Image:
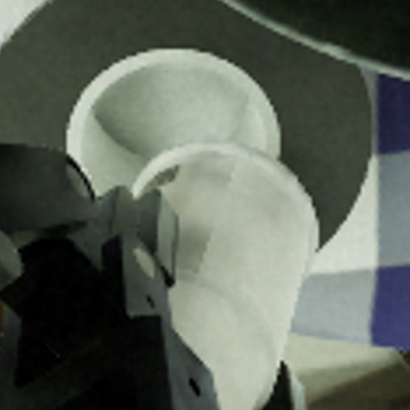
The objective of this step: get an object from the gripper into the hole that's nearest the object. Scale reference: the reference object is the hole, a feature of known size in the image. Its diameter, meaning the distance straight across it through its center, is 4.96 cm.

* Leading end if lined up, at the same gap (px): [176, 204]
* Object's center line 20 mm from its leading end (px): [205, 268]
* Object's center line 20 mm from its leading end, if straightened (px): [228, 276]
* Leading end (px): [221, 224]

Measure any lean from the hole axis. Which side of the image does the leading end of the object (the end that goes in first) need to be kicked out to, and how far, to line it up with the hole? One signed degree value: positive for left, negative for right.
14°

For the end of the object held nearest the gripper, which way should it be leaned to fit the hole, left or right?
right
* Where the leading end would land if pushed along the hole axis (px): [212, 165]

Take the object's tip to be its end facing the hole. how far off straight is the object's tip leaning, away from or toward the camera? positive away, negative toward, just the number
+6°

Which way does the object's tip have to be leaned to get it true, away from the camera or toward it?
Toward
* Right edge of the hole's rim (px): [265, 138]
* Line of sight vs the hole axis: 29°

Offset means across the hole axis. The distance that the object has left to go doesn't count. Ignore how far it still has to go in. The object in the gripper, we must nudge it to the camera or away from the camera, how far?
To the camera, 6.7 mm.

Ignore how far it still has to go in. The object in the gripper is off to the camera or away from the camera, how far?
Away from the camera, 6.7 mm.
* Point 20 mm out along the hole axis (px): [175, 186]
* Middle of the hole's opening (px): [172, 147]
